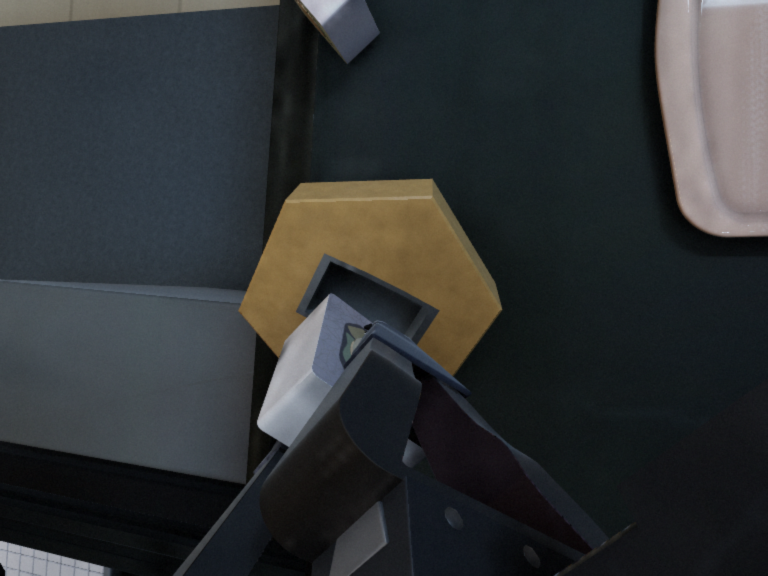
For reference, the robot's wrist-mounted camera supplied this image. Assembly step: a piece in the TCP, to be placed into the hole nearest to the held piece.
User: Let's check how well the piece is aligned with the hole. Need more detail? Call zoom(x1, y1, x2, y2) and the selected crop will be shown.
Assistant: zoom(260, 190, 540, 470)
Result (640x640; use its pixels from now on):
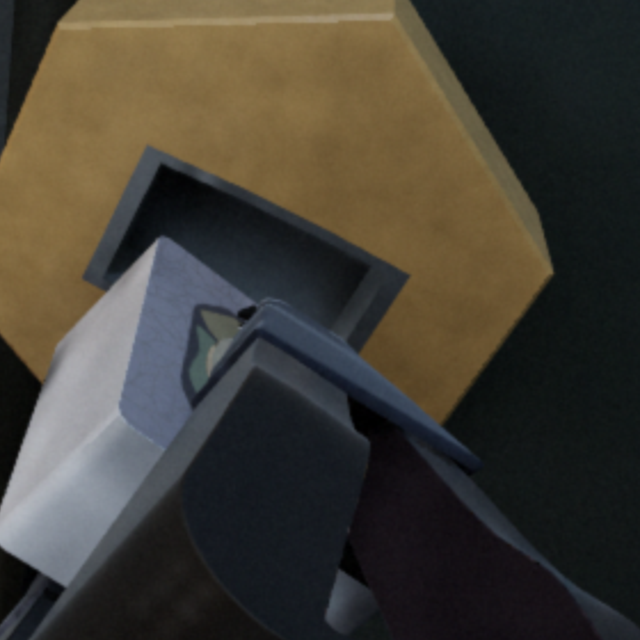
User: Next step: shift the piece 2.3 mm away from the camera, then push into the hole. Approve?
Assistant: Not yet. Tilt the piece's back end 4.1° left, pivoting on its leading end. Turn it 14.6° counterclockwise, as seen from its back end. Then make that move, and guide it straight in.
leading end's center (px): [220, 366]
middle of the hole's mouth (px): [243, 277]
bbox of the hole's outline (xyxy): [101, 160, 390, 383]
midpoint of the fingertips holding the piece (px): [224, 438]
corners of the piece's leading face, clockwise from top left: [160, 231], [377, 394], [272, 485], [59, 337]
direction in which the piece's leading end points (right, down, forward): [0.02, -0.47, 0.88]
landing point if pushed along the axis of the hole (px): [244, 264]
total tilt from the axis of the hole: 4.2°
